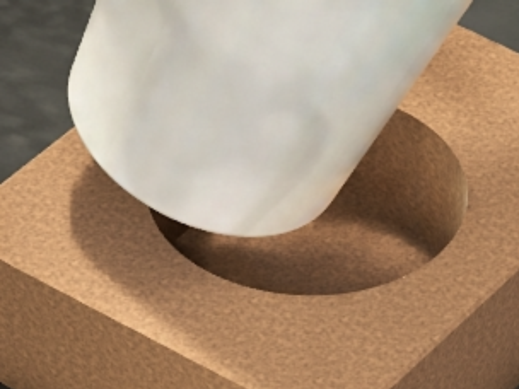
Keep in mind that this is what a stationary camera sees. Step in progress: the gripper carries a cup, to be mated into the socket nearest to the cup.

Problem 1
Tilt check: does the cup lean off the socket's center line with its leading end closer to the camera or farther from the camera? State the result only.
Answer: Farther

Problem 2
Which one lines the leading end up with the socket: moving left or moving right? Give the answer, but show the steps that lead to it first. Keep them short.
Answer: Leading end at (201,134), socket at (307,188)
Gap along the axis ≈ 15.8 mm
Pushed straight in, it lands at (201,188)
Its miss has a component of 105.8 px left
Scale that way ≈ 4.39 px/mm
Offset = 105.8 / 4.39 = 24.1 mm
Final answer: Right

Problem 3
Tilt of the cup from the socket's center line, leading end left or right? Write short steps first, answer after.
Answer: Leading end at (201,134)
30 mm back along its center line: (251,41)
If it were straight, that would be at (202,29)
The difference has a component of 49.0 px right
At about 4.55 px/mm, that's 49.0 / 4.55 = 10.8 mm
Its tail end leans asin(10.8 / 30) = 21° that way, so its leading end points left
Final answer: Left

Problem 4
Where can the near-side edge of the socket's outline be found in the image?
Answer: (307,295)

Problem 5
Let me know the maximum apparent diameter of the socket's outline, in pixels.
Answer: 320

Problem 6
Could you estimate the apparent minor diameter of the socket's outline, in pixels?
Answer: 206

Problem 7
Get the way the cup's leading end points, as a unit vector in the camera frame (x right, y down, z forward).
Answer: [-0.42, 0.64, 0.64]
